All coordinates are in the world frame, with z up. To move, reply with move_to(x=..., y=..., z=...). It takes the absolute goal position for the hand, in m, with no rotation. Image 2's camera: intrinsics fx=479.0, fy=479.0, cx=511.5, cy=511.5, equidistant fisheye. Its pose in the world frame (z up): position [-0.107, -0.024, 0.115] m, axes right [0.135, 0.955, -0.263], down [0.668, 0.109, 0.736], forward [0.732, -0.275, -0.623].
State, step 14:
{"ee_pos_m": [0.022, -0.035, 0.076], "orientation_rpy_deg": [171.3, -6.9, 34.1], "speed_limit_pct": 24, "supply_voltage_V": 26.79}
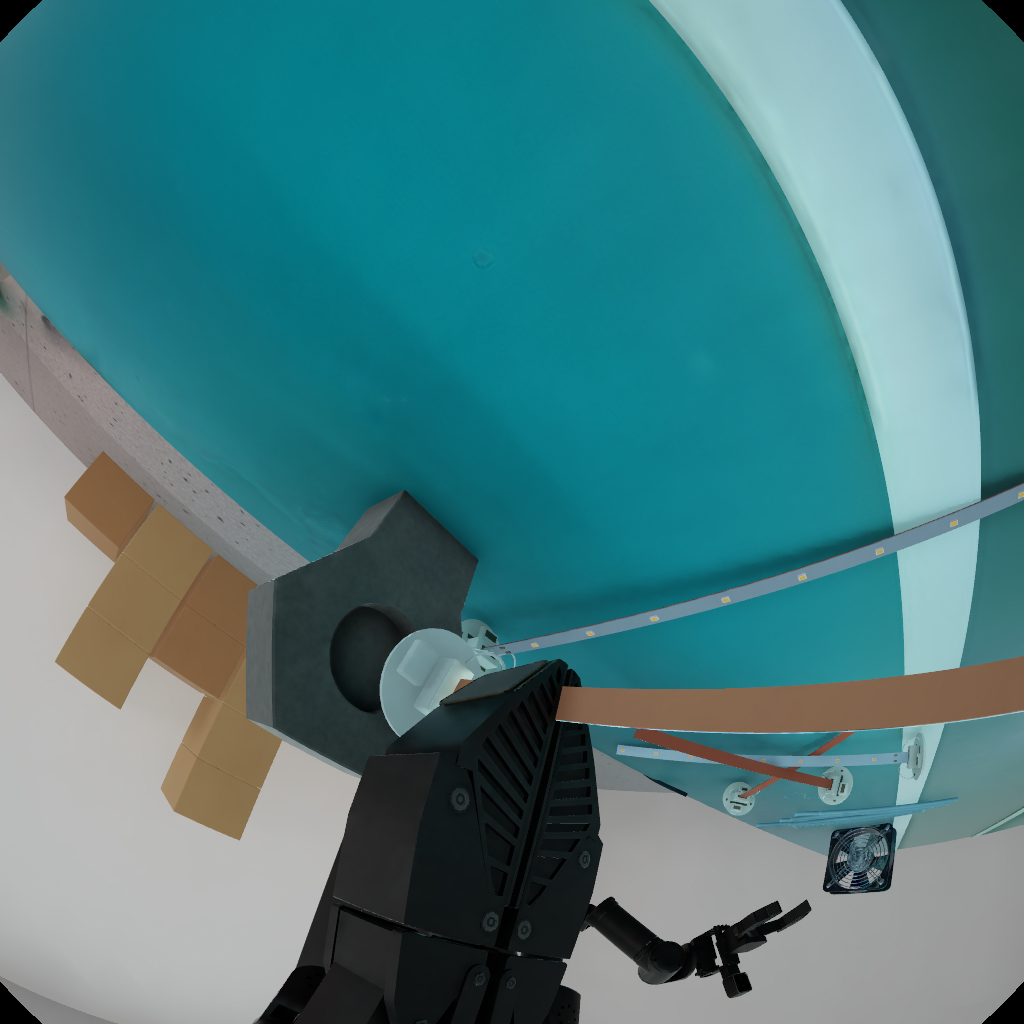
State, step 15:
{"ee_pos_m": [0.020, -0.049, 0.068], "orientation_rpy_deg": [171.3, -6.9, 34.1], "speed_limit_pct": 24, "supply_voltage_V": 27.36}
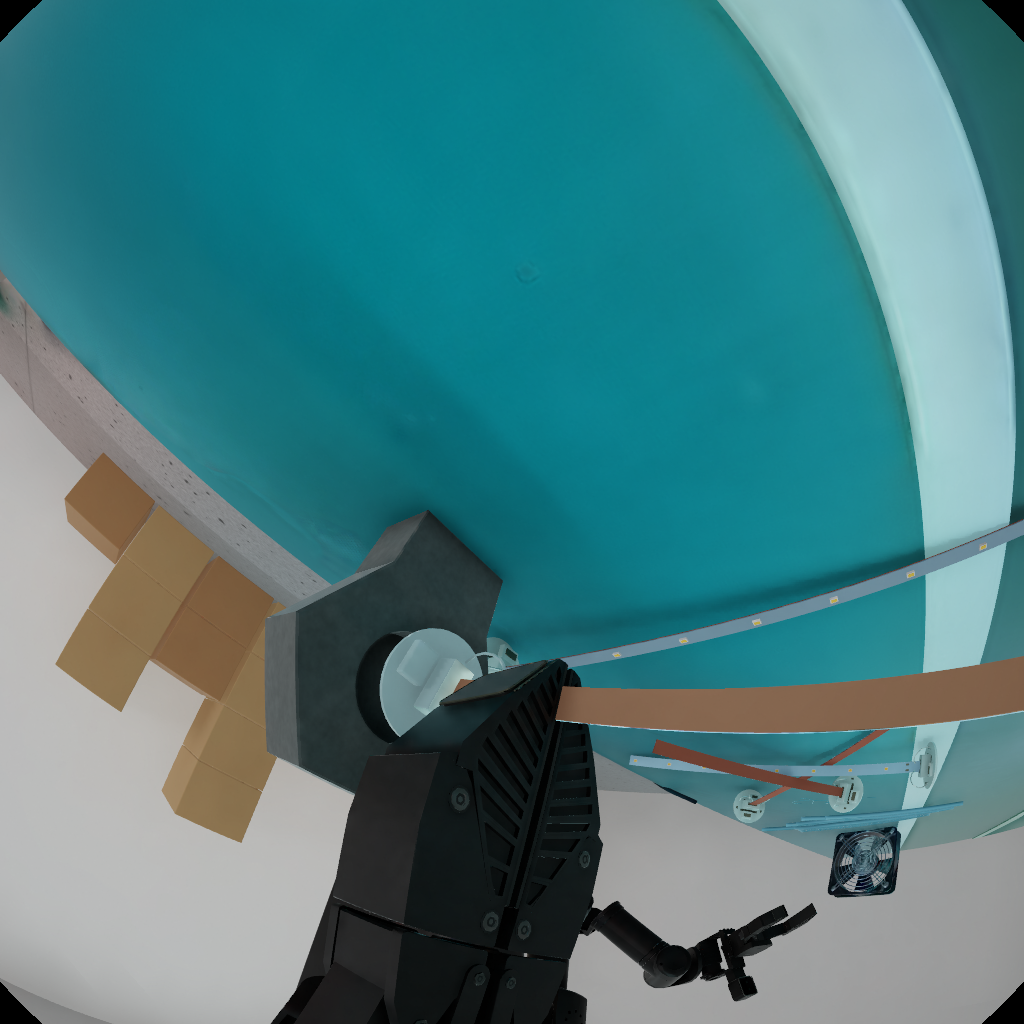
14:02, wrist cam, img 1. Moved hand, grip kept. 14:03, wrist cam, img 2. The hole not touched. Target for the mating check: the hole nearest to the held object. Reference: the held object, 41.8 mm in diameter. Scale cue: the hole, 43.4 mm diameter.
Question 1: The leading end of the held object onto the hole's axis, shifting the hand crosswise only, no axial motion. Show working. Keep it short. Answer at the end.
Now at [0.020, -0.049, 0.068]
Move by [0.001, 0.000, 0.000]
x: 0.020 + 0.001 = 0.021
y: -0.049 + 0.000 = -0.049
z: 0.068 + 0.000 = 0.068
So: move_to(x=0.021, y=-0.049, z=0.068)
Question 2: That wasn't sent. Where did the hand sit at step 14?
[0.022, -0.035, 0.076]
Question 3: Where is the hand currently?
[0.020, -0.049, 0.068]
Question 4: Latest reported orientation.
[171.3, -6.9, 34.1]
